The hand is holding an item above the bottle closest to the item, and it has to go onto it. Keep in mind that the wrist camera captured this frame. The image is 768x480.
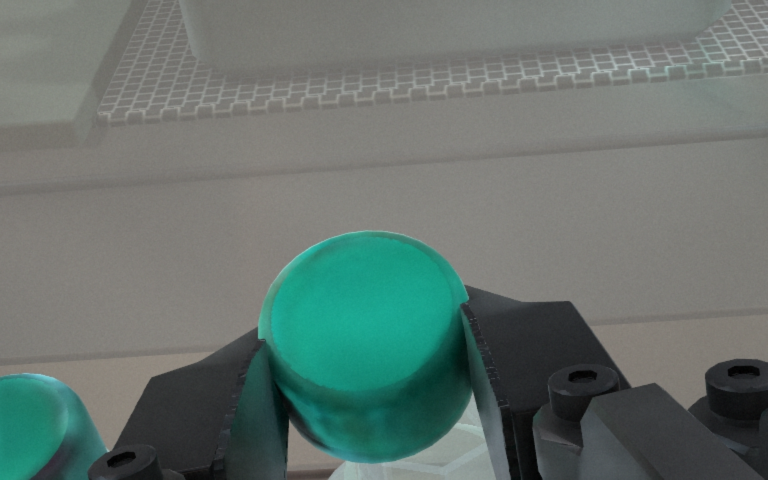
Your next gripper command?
Tilt the item's back end 3° to the right and 12° away from the viewer, pivoting on its lower end. Move the item 7.4 mm to the right. Then slide it straight on.
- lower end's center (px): (377, 371)
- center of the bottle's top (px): (428, 409)
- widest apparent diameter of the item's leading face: 198 px
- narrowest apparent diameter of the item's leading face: 172 px
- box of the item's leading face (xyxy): [280, 289, 476, 464]
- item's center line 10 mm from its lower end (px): (368, 337)
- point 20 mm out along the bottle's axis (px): (420, 323)
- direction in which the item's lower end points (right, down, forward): [0.12, 0.61, 0.78]
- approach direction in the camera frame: [0.09, 0.76, 0.64]
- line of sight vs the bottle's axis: 39°
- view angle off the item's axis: 30°
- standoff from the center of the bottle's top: 10.0 mm
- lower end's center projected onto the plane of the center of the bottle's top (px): (383, 412)
